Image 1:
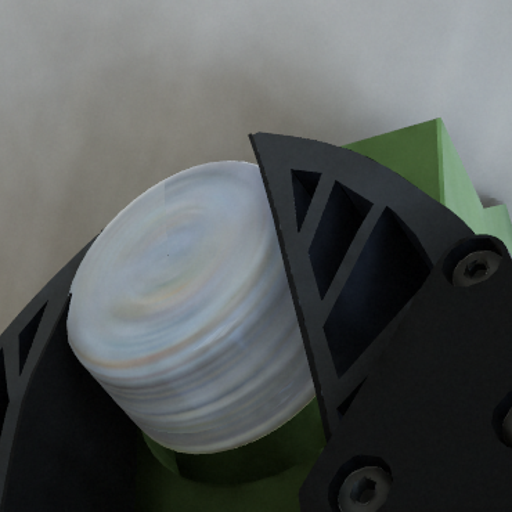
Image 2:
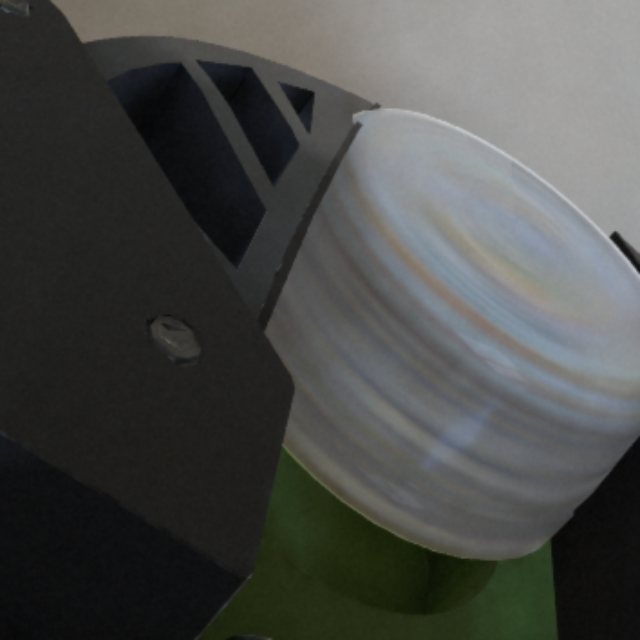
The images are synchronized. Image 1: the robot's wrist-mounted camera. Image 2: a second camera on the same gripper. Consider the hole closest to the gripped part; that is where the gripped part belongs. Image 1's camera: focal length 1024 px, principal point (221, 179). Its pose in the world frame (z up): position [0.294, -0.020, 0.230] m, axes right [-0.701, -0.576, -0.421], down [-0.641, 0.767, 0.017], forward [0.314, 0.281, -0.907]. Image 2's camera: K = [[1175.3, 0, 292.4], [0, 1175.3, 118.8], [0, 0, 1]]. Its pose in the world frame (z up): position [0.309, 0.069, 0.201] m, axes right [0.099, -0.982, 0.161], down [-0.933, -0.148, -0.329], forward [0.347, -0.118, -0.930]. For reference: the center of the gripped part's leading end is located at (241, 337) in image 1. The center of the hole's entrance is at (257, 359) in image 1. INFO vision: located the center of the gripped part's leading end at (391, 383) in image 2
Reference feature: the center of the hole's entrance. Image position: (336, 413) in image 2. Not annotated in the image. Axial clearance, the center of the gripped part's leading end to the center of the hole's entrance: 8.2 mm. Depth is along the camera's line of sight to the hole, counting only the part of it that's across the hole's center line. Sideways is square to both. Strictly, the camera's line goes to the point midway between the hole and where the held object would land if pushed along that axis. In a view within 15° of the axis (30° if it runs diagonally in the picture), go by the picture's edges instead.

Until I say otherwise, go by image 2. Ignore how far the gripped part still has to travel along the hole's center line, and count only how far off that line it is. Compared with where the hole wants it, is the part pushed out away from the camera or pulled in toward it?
Pulled in
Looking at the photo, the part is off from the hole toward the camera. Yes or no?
Yes
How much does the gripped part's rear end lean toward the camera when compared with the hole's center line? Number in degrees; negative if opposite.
0
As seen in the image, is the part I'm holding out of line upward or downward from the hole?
downward
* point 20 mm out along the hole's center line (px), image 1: (198, 283)
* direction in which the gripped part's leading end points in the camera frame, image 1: [0.52, 0.65, 0.55]
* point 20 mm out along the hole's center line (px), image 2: (458, 290)
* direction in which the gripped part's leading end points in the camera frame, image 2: [-0.52, 0.75, 0.40]
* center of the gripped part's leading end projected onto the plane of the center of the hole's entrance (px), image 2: (342, 432)
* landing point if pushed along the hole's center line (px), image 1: (264, 366)
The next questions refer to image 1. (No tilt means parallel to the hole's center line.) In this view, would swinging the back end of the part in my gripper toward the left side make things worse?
Yes
